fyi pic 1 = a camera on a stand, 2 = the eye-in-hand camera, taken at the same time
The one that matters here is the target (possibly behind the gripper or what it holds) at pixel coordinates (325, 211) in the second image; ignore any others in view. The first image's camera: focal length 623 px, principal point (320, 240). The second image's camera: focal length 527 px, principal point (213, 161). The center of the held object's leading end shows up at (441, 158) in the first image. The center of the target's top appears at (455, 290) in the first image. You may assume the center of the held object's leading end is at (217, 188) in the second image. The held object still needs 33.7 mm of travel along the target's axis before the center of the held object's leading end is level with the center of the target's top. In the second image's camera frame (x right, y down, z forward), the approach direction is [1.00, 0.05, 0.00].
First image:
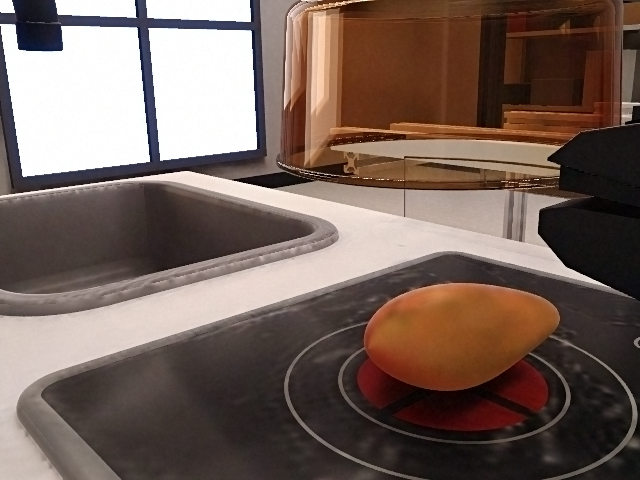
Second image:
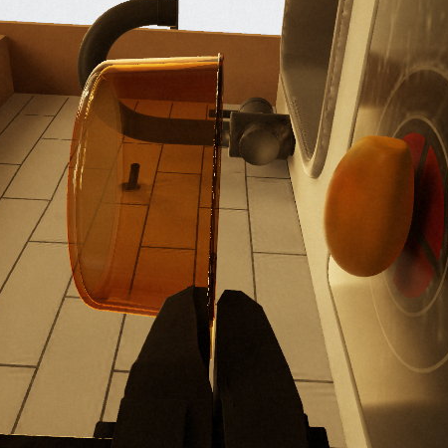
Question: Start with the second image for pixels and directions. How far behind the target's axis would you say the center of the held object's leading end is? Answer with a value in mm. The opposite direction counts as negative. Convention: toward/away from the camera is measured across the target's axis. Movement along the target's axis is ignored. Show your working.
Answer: The second image: leading end at (217, 188), target at (325, 211)
The first image: leading end at (441, 158), target at (455, 290)
Let g be the gap along the axis, d the offset away from the second image's camera, and s the offset downward in the second image
s ≈ -5.5 mm
In the second image it looks 33.9 mm out along the axis: 0.98 g + 0.22 d = 33.9
In the first image it looks -4.6 mm across the axis (right is positive): -1.0 d - 0.07 s = -4.6
Solving: g = 33.5 mm, d = 5.0 mm
Final answer: 5.0
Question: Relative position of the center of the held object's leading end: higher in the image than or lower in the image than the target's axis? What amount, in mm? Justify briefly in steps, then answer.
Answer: Leading end at (217, 188), target at (325, 211)
Gap along the axis ≈ 33.7 mm
Pushed straight on, it lands at (322, 193)
Its miss has a component of 17.6 px toward the top of the picture
Scale that way ≈ 3.19 px/mm
Offset = 17.6 / 3.19 = 5.5 mm
Final answer: higher, 5.5 mm
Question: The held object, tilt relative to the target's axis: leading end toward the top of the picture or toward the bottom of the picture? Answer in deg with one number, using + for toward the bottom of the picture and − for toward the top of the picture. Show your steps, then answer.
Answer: Leading end at (217, 188)
30 mm back along its center line: (123, 184)
If it were straight, that would be at (123, 183)
The difference has a component of 0.8 px toward the bottom of the picture
At about 3.14 px/mm, that's 0.8 / 3.14 = 0.3 mm
Its back end leans asin(0.3 / 30) = 1° that way, so its leading end points toward the top of the picture
Final answer: -1
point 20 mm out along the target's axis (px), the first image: (457, 215)
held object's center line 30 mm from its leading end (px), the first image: (445, 35)
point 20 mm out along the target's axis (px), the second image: (261, 208)
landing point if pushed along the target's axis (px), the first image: (438, 282)
